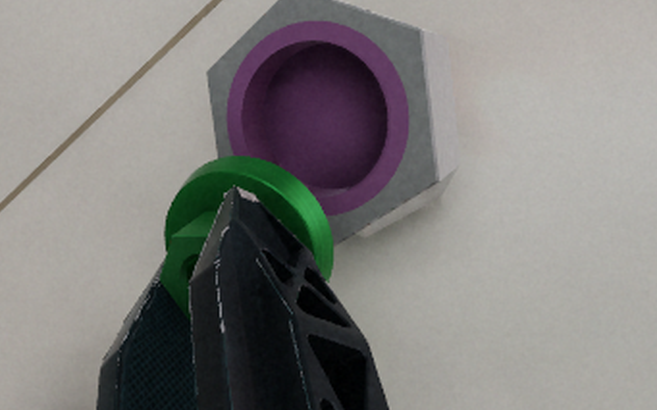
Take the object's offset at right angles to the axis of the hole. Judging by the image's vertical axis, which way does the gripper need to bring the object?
Up
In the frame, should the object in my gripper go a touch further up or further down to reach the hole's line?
up
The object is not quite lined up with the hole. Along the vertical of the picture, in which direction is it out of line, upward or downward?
Downward
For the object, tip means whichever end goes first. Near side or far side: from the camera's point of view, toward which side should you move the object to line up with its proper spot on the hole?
Near side
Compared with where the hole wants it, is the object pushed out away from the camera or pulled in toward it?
Pushed out
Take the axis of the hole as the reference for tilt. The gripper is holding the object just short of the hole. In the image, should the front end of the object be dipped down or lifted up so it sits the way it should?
down
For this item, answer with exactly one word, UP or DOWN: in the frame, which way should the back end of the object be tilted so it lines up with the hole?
UP
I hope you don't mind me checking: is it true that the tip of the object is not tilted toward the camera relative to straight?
Yes
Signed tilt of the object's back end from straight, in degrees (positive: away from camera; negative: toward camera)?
-4°
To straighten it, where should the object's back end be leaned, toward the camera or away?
It should be leaned away from the camera.
